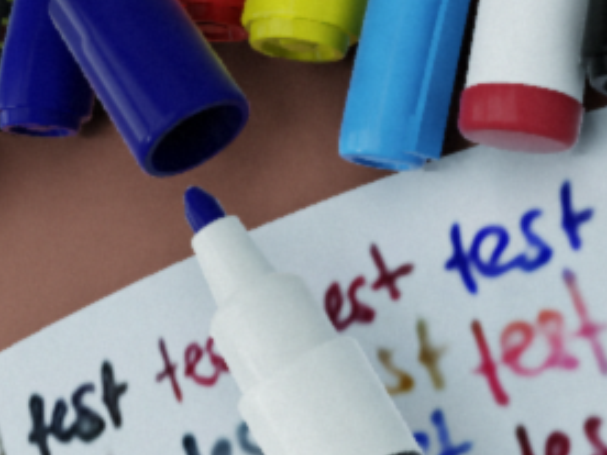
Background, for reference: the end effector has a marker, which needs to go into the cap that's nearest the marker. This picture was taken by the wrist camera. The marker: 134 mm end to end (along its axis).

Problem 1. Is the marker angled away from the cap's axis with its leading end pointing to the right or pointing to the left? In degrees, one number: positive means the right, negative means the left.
2
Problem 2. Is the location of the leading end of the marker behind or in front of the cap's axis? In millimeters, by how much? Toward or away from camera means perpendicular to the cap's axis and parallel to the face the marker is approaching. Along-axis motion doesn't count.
In front, 8.6 mm
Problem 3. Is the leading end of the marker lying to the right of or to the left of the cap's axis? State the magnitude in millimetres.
Left, 4.0 mm
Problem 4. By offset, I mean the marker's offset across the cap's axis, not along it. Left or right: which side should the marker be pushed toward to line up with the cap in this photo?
right
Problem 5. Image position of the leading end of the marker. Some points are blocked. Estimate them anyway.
[189, 186]
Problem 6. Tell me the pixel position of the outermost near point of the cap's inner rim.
[185, 118]
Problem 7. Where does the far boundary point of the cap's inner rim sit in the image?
[208, 157]
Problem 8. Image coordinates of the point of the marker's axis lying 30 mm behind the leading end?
[308, 393]
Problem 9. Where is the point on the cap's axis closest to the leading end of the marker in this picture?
[230, 191]
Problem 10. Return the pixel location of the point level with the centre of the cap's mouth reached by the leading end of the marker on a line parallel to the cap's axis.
[154, 131]
